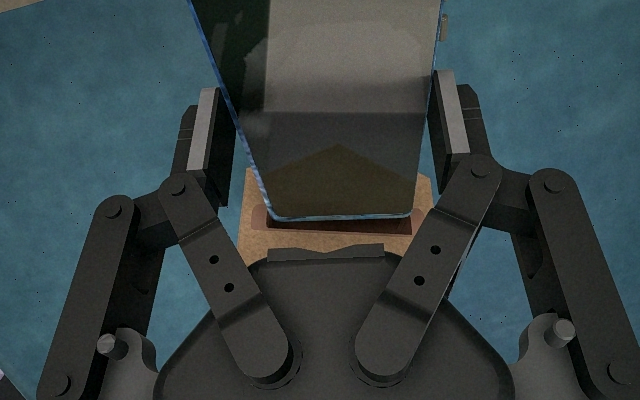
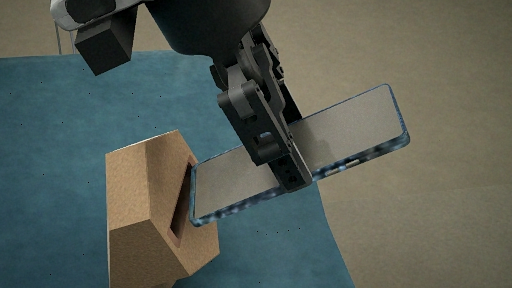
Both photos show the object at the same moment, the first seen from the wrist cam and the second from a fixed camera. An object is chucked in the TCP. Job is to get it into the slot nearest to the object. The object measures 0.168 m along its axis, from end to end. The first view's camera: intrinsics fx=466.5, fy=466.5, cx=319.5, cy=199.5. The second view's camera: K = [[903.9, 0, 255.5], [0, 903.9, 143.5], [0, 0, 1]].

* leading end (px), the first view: (340, 213)
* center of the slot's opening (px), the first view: (339, 219)
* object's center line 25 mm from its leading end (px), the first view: (337, 187)
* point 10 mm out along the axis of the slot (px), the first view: (341, 209)
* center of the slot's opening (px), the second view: (184, 199)
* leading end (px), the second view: (191, 196)
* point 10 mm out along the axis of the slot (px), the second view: (195, 196)
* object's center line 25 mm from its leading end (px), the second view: (221, 184)
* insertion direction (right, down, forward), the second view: [-0.89, 0.28, 0.35]
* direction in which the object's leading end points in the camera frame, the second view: [-0.90, 0.38, 0.23]
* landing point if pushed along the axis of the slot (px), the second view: (183, 199)
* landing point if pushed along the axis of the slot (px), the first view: (339, 220)
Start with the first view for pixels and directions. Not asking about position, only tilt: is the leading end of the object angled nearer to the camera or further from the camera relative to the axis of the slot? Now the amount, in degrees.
2° further
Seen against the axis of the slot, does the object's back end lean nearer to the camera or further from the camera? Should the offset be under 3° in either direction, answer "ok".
ok
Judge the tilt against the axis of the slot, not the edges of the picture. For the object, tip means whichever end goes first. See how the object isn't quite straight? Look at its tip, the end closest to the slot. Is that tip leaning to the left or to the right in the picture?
Right
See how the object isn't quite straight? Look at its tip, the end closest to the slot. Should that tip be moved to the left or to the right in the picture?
Left
